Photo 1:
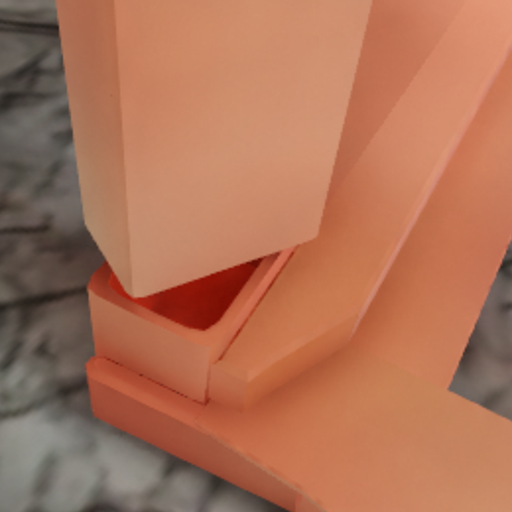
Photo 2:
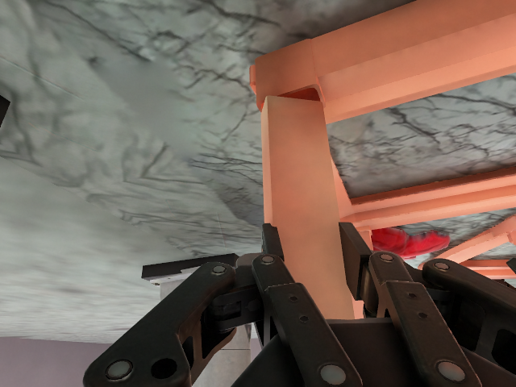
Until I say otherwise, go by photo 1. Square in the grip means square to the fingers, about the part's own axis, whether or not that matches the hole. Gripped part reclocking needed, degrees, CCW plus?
+8°
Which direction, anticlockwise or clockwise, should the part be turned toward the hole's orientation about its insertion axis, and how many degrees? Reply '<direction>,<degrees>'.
anticlockwise,33
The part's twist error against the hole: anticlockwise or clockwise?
The twist error is clockwise.
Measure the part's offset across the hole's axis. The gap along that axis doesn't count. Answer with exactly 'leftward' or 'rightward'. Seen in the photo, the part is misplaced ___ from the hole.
leftward
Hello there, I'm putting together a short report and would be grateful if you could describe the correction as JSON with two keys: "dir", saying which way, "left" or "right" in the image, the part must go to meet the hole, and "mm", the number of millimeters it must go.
{"dir": "right", "mm": 0.7}
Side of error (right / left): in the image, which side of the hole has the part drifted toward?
Left
